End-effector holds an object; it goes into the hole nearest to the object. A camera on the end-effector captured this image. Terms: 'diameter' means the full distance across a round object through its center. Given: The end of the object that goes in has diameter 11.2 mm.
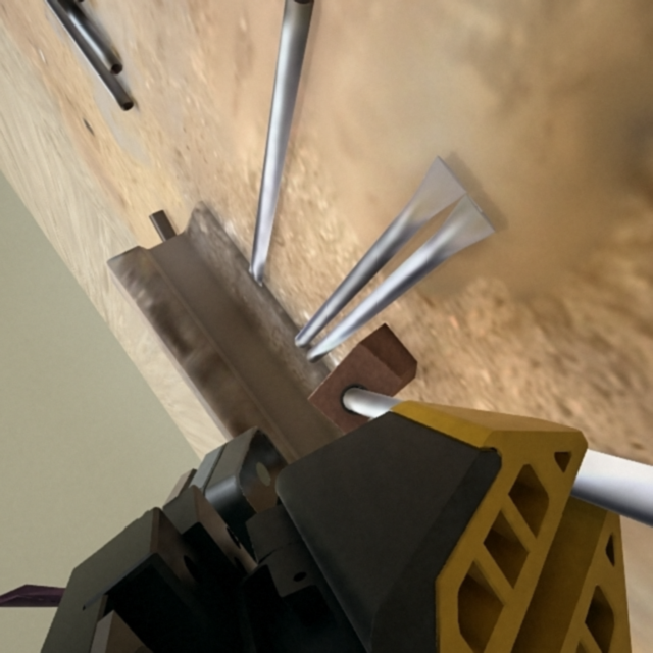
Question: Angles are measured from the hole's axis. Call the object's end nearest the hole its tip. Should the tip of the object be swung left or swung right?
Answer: It should be swung right.
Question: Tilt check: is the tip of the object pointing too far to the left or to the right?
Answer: left
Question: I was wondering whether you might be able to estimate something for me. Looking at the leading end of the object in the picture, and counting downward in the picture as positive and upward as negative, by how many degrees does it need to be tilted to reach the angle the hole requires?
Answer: +6°
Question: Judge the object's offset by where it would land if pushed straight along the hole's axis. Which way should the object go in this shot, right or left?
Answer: It should go right.
